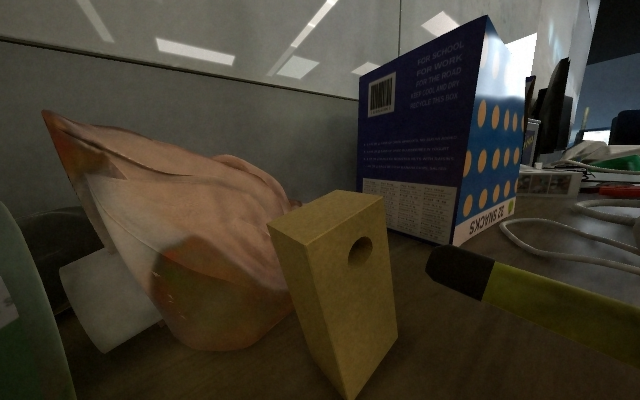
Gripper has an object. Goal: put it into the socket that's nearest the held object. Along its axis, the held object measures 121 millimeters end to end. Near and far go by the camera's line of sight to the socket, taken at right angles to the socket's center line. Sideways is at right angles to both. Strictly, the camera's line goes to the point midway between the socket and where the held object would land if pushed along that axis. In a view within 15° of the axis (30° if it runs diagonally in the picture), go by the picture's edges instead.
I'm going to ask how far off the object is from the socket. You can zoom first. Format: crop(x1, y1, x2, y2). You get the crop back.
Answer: crop(280, 40, 640, 400)
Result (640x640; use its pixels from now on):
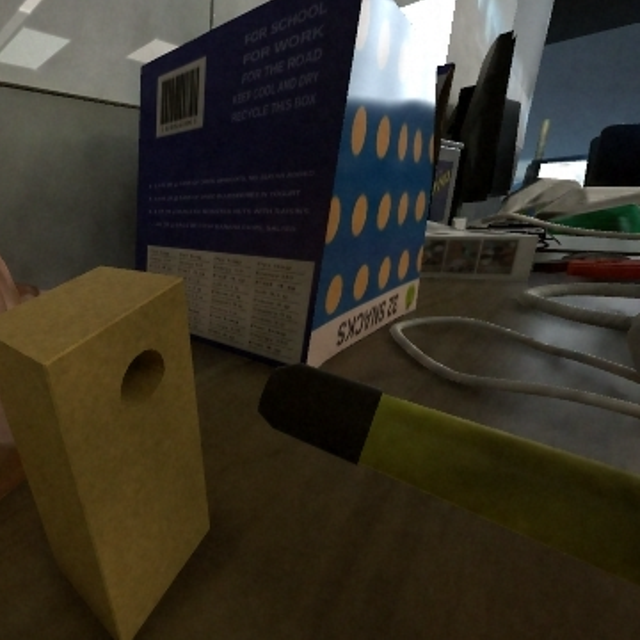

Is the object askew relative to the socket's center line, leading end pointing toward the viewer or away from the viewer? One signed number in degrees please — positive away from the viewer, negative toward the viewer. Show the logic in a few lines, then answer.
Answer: If it were straight, the object would be seen about 72° from end-on
It's seen about 79° from end-on
Its tail end leans 79 - 72 = 7° away from the viewer, so its leading end points toward the viewer
=> -7

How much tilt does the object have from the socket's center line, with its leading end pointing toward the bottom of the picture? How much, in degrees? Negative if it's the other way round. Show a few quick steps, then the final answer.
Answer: Leading end at (270, 388)
30 mm back along its center line: (558, 508)
If it were straight, that would be at (573, 493)
The difference has a component of 17.9 px toward the bottom of the picture
At about 9.33 px/mm, that's 17.9 / 9.33 = 1.9 mm
Its tail end leans asin(1.9 / 30) = 4° that way, so its leading end points toward the top of the picture
=> -4

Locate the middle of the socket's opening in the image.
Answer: (143, 378)

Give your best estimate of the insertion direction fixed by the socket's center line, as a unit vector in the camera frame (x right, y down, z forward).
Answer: [-0.63, -0.14, 0.77]

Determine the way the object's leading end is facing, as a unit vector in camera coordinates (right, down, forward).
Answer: [-0.68, -0.24, 0.69]

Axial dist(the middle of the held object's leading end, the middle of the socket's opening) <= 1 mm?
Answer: no

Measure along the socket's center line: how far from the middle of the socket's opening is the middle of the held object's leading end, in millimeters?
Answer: 25.3 mm

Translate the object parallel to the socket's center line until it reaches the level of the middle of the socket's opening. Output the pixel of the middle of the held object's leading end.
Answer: (152, 347)
